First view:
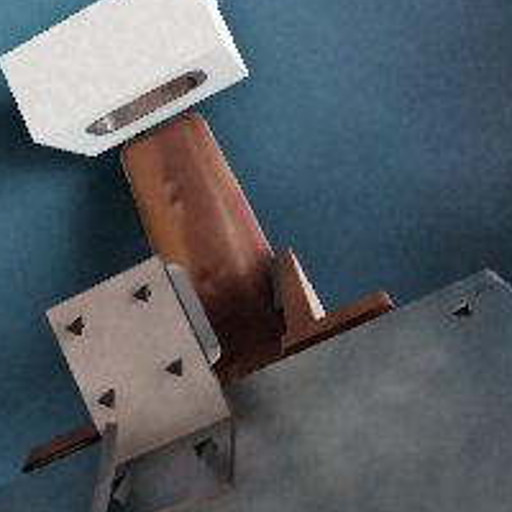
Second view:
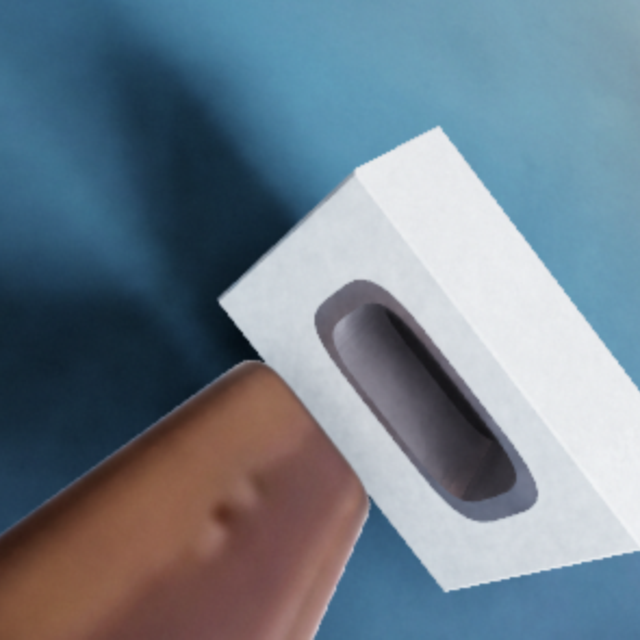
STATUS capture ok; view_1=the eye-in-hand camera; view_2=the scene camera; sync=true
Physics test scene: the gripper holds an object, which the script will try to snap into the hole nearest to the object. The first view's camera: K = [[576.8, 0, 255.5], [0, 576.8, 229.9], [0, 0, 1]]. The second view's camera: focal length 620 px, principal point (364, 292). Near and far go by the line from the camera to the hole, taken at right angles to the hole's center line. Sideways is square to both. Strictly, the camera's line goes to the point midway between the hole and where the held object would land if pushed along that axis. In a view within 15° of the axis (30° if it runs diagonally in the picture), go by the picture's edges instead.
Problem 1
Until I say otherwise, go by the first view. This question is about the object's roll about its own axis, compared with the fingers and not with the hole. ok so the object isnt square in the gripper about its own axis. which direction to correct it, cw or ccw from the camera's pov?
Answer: ccw
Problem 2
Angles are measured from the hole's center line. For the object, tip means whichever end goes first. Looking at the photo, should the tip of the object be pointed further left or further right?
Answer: It should be pointed further left.
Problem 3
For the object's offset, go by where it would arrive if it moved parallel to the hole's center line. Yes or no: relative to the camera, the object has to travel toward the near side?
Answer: Yes
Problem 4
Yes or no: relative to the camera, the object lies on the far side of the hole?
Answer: Yes
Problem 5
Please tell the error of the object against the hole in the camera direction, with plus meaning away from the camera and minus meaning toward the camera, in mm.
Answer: +25 mm
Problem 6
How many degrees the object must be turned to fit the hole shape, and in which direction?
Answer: 2.1° counterclockwise
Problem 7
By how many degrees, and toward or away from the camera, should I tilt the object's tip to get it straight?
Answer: 11.6 degrees, toward the camera.
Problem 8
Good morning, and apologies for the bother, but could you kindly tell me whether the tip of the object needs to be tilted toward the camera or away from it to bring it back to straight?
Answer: Toward
